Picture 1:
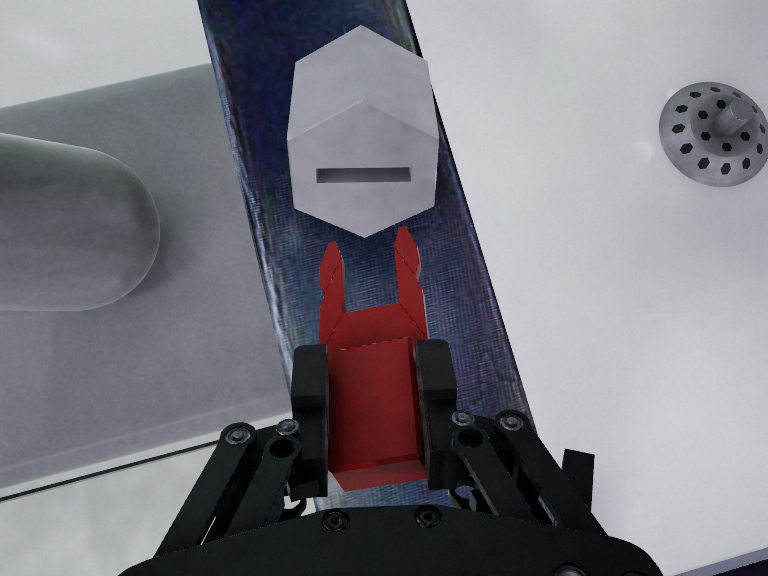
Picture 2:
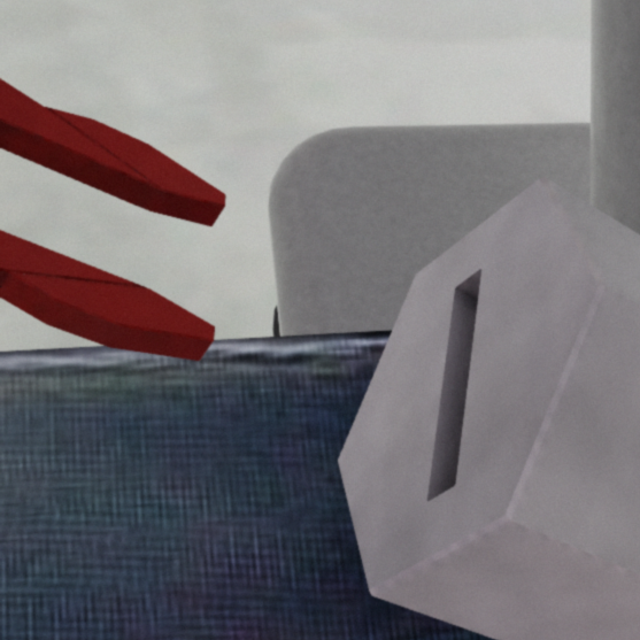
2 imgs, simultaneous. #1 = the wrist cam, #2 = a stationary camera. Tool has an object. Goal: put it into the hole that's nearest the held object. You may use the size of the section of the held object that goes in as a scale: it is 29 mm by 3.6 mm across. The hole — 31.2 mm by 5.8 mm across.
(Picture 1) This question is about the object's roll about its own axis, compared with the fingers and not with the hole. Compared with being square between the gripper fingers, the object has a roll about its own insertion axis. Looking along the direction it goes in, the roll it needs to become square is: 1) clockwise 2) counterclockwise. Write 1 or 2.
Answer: 1

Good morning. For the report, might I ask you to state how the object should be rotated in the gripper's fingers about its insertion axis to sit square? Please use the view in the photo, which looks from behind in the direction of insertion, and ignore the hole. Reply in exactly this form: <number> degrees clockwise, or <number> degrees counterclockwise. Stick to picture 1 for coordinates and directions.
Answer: 15 degrees clockwise

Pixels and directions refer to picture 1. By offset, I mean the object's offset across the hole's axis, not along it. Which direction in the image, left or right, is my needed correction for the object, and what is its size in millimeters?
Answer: Left, 1 mm

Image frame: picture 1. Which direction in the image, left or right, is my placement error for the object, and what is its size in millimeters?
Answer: Right, 1 mm

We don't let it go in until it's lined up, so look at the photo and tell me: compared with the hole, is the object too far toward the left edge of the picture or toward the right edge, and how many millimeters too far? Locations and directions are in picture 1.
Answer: Toward the right edge, 1 mm

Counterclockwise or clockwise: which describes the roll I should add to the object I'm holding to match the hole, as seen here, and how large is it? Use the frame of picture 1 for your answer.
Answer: Clockwise, 15°.

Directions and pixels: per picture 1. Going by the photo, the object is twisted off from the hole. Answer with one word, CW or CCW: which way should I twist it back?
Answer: CW

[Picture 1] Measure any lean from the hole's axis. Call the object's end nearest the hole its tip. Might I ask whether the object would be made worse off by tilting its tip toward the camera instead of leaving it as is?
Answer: Yes

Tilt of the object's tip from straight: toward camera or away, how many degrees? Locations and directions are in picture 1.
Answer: Toward, 4°

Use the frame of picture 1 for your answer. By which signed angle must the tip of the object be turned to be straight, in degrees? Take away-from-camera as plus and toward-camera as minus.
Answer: +4°
